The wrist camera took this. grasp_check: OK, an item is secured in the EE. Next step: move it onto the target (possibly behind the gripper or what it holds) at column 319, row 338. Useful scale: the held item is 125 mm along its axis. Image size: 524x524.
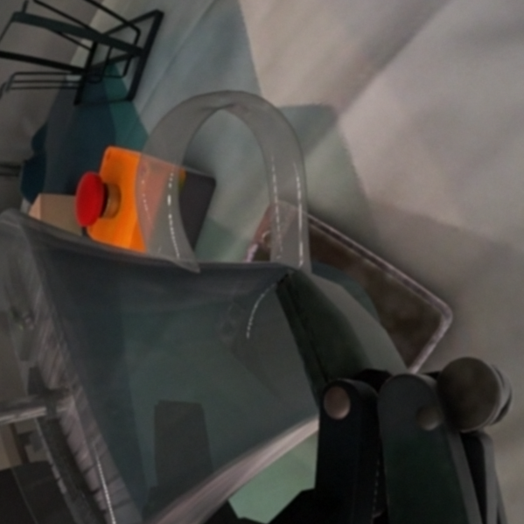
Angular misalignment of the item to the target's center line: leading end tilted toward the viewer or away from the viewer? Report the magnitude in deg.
1° away

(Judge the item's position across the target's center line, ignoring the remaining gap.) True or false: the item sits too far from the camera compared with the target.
False

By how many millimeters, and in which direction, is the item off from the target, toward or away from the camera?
11.8 mm toward the camera

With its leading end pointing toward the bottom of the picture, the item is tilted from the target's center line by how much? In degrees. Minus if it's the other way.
-1
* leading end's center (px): (310, 339)
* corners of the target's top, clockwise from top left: (293, 214), (448, 317), (337, 458), (227, 351)
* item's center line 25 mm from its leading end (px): (280, 349)
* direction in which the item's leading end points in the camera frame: [0.65, -0.10, 0.76]
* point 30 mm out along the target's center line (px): (289, 347)
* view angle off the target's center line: 30°
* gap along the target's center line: 28.7 mm
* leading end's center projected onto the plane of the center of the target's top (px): (336, 331)
